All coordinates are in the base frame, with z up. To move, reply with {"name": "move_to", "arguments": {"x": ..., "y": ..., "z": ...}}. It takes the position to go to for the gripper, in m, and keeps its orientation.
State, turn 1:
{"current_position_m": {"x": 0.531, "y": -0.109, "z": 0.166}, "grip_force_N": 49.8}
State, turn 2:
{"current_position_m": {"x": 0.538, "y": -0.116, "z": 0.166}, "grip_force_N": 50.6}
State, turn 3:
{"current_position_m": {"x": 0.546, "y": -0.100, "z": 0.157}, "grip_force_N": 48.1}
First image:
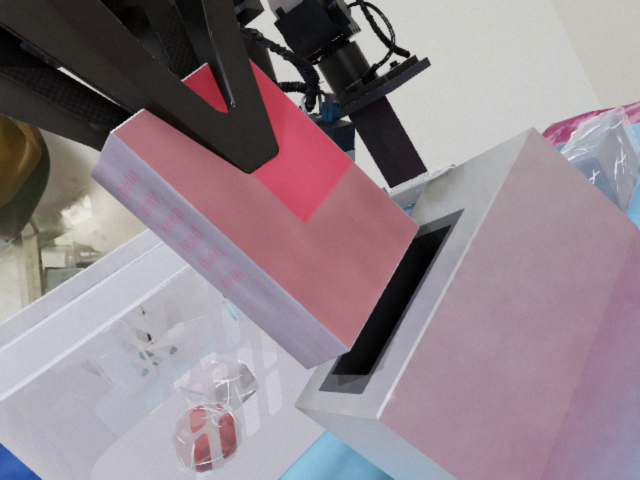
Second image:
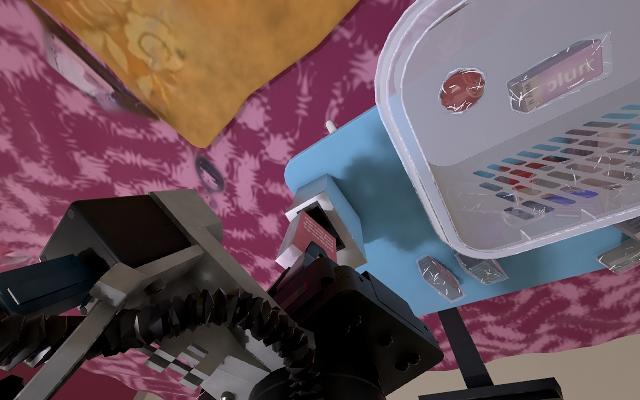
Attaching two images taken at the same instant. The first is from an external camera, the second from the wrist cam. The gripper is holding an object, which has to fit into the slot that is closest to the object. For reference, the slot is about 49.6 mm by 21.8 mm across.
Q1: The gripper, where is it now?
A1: {"x": 0.546, "y": -0.100, "z": 0.157}
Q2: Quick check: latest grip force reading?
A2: 48.1 N
